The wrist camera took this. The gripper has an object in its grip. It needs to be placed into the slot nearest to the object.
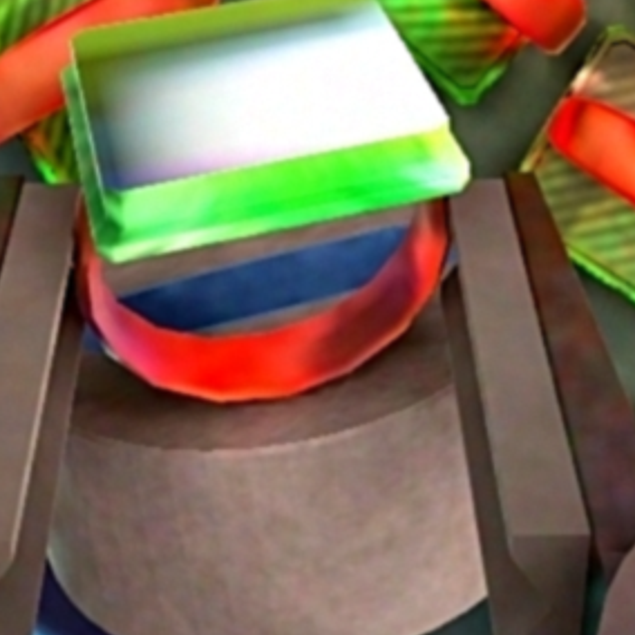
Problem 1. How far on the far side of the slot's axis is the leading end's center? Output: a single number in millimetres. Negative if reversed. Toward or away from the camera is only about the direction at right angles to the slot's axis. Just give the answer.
-25.8
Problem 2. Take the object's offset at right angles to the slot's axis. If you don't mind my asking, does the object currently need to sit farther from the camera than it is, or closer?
farther
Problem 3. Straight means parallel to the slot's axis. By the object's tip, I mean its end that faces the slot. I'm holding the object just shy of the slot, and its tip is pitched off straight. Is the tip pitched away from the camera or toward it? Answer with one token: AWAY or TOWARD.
AWAY
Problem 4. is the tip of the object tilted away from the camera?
yes
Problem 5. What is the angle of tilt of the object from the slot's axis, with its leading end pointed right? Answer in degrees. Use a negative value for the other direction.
-3
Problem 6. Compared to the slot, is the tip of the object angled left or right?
Left.
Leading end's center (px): (277, 373)
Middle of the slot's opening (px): (269, 283)
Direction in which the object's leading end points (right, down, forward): [0.07, 0.90, 0.44]
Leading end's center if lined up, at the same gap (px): (268, 277)
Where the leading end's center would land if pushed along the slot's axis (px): (278, 380)
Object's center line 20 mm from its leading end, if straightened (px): (255, 243)
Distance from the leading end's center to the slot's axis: 25.8 mm
